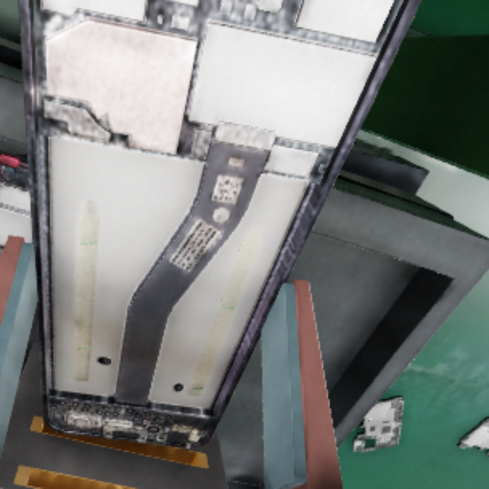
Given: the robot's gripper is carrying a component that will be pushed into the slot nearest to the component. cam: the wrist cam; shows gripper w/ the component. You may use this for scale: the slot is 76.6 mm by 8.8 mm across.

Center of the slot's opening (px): [123, 443]
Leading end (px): [126, 435]
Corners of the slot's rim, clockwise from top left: [44, 418], [197, 452], [199, 466], [40, 432]
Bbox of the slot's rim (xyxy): [40, 418, 199, 466]
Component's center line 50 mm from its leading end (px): [141, 360]
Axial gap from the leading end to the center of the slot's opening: 5.6 mm
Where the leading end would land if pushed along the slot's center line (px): [123, 443]
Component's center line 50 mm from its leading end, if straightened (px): [161, 350]
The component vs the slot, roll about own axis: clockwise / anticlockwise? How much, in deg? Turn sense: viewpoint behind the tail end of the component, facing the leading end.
0 degrees
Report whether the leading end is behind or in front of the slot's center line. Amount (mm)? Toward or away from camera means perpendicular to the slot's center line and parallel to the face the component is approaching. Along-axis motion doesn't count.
0.0 mm
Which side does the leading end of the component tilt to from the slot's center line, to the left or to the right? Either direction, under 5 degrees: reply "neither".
Right
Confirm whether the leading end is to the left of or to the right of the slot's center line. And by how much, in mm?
0.0 mm
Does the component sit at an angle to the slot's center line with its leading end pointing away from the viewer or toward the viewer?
Away
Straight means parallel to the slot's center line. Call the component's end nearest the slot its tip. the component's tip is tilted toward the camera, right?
no
